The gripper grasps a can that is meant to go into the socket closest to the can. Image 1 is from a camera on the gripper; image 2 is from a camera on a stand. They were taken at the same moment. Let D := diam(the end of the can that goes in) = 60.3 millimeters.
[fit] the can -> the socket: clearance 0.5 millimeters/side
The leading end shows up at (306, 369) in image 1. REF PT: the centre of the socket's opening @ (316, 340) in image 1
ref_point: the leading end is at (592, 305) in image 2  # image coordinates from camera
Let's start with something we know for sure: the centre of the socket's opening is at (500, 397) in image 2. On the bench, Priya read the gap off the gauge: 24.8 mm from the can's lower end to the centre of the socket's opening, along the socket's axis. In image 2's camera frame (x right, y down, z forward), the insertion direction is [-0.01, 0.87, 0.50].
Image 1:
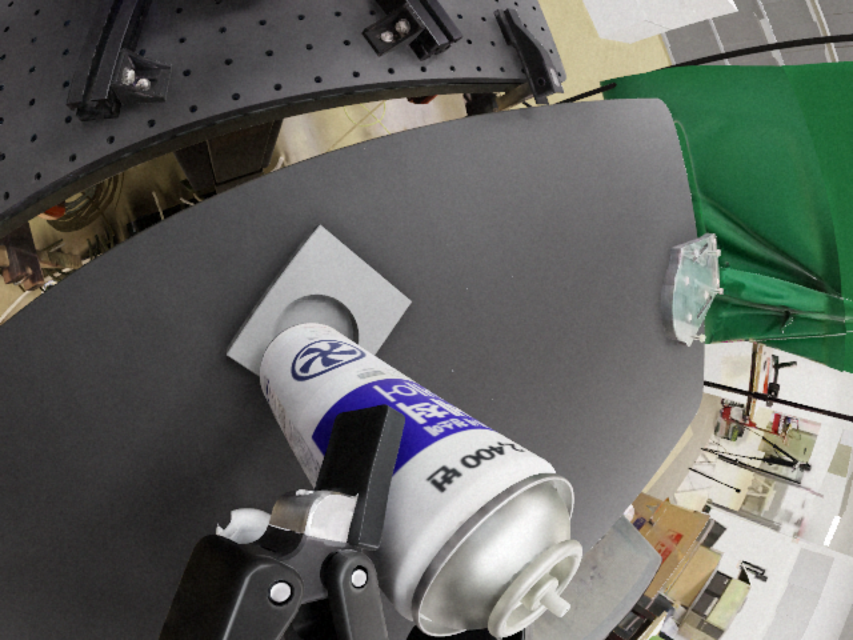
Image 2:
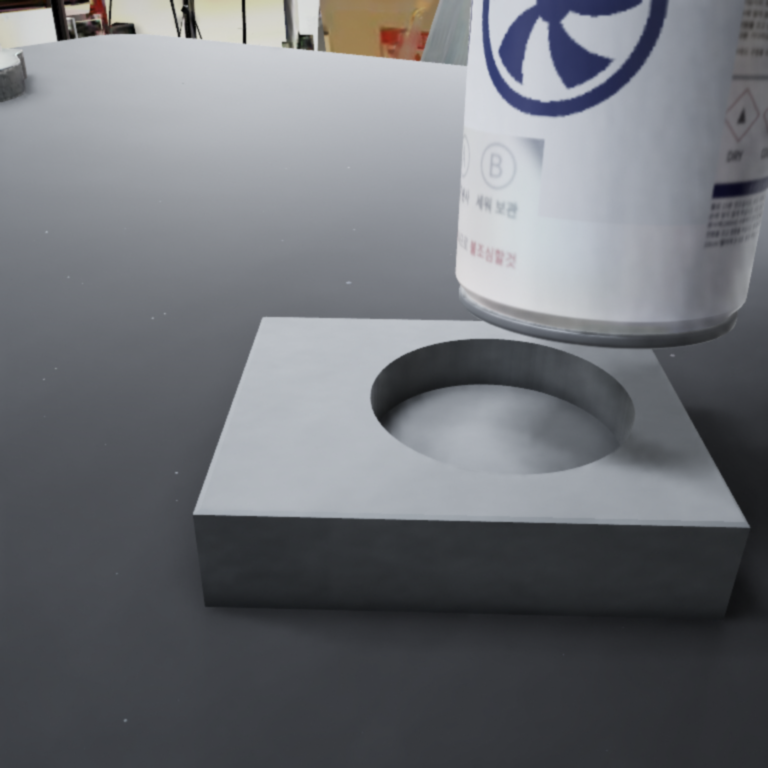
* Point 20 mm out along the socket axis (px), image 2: (507, 320)

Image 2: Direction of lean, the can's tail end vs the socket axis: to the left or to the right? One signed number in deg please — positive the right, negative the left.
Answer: -1
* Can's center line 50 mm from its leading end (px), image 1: (335, 402)
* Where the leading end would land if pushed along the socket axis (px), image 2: (578, 403)

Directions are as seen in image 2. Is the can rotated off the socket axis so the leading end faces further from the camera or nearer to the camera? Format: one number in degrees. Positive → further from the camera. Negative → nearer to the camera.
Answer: -8

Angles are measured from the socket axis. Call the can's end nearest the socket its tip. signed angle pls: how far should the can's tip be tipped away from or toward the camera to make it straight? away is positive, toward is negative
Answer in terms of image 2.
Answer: +8°
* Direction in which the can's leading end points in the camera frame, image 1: [-0.56, -0.21, 0.80]
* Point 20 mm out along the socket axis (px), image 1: (323, 345)
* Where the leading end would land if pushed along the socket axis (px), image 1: (299, 360)
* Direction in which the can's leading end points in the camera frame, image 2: [-0.02, 0.93, 0.37]
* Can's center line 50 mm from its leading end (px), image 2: (622, 59)

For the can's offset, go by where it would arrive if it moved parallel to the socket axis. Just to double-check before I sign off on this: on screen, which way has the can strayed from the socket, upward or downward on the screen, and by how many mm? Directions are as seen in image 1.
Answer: Downward, 12.7 mm
